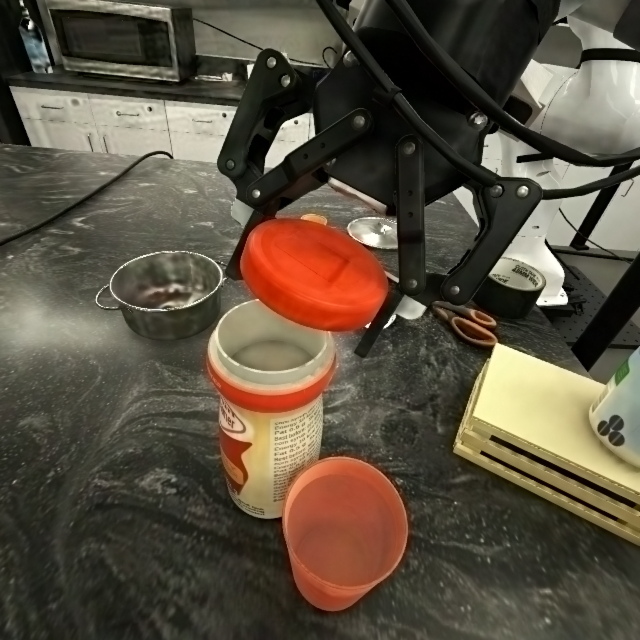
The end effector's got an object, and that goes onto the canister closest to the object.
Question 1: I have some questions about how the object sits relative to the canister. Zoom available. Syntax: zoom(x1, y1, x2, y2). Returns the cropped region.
zoom(140, 150, 470, 480)
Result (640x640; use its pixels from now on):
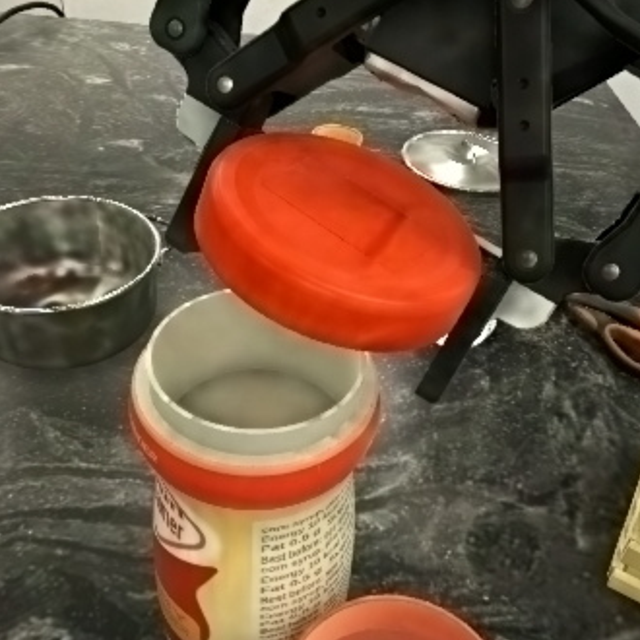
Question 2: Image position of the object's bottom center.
[334, 251]
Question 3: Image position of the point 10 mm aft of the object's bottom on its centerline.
[347, 220]
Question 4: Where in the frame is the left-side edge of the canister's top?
[146, 345]
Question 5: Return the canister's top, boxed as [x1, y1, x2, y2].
[146, 286, 366, 433]
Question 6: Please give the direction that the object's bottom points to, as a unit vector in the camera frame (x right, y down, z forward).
[-0.34, 0.71, 0.62]
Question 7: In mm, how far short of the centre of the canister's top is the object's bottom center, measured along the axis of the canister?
37.9 mm
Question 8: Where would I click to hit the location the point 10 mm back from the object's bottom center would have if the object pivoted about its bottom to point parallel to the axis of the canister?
[337, 218]
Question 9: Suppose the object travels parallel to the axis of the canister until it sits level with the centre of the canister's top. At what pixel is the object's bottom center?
[324, 358]
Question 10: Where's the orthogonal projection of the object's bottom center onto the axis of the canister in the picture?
[259, 243]
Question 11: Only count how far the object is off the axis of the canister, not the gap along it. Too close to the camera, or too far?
Too close.
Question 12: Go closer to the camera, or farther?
Farther.
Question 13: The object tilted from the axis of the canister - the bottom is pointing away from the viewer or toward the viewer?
Away
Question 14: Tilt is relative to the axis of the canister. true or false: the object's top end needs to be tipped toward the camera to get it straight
false
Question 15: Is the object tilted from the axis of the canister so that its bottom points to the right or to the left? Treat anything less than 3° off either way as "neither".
Left
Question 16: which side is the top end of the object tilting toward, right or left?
right
